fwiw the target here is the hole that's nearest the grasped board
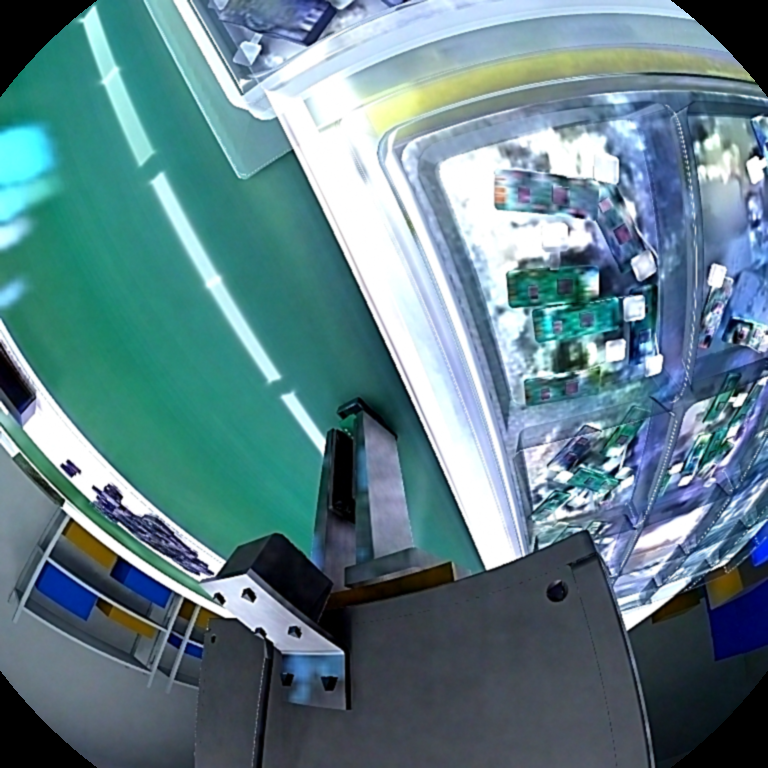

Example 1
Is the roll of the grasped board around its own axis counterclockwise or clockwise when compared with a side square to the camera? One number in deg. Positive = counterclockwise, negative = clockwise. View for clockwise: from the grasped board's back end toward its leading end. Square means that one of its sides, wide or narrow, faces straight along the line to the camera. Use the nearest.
-32

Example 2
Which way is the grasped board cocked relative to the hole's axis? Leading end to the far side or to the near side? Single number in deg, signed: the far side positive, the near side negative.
16

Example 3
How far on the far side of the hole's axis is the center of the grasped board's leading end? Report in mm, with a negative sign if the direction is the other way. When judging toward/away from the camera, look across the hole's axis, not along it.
0

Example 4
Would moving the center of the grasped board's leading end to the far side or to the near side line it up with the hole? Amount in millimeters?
0 mm

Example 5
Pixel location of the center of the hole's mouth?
(367, 427)

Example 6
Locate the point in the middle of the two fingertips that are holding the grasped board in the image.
(361, 435)

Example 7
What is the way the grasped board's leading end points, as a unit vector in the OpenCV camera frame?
[0.17, -0.38, 0.91]

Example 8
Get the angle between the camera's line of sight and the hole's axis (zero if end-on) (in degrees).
48°

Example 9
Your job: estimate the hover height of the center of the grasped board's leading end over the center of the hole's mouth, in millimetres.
8 mm

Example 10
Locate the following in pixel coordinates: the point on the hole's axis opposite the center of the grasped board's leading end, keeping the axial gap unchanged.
(363, 439)

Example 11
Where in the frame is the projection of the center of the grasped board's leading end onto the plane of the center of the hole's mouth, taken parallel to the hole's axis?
(367, 427)
